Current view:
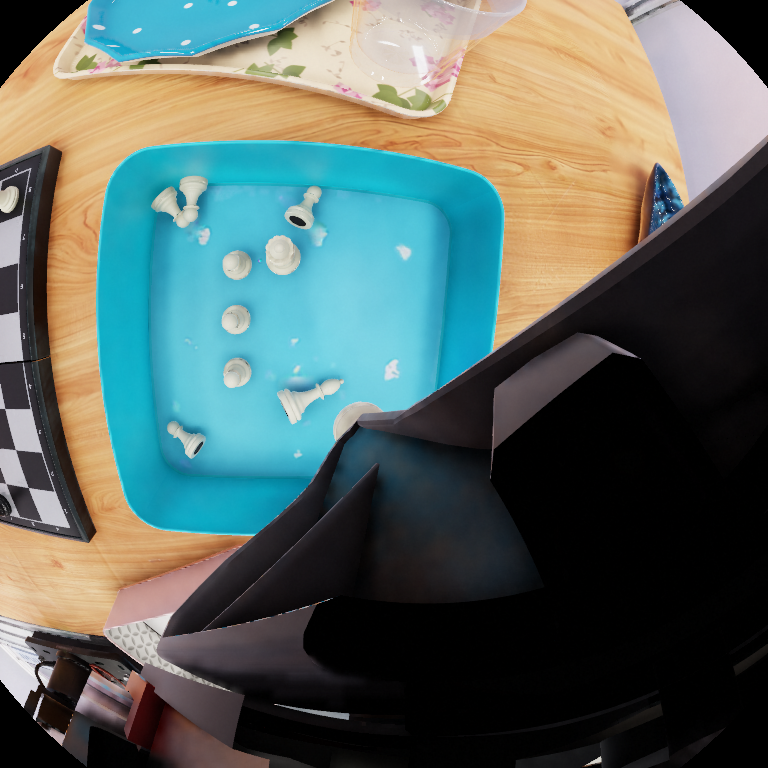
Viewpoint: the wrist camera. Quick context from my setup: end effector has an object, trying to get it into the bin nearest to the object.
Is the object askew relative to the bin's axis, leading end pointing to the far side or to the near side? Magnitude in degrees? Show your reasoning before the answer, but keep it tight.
If it were straight, the object would be seen about 25° from end-on
It's seen about 21° from end-on
Its tail end leans 25 - 21 = 4° to the near side, so its leading end points to the far side
Final answer: 4° to the far side
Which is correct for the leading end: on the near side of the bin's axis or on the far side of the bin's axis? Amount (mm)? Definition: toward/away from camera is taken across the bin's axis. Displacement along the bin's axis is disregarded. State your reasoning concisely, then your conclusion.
Leading end at (360, 428), bin at (293, 356)
Gap along the axis ≈ 23.9 mm
Pushed straight in, it lands at (350, 407)
Its miss has a component of 64.8 px to the far side
Scale that way ≈ 2.35 px/mm
Offset = 64.8 / 2.35 = 27.6 mm
Final answer: 27.6 mm to the far side
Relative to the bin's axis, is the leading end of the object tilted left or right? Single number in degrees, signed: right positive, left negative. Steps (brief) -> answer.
Leading end at (360, 428)
10 mm back along its center line: (366, 436)
If it were straight, that would be at (365, 439)
The difference has a component of 1.8 px right
At about 3.0 px/mm, that's 1.8 / 3.0 = 0.6 mm
Its tail end leans asin(0.6 / 10) = 3° that way, so its leading end points left
Final answer: -3
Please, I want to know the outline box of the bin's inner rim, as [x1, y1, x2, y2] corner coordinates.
[115, 154, 503, 526]
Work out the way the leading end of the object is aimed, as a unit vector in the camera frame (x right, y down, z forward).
[-0.29, -0.15, 0.95]
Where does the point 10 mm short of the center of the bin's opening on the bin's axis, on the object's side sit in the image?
(292, 361)
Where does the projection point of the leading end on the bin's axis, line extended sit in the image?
(292, 369)
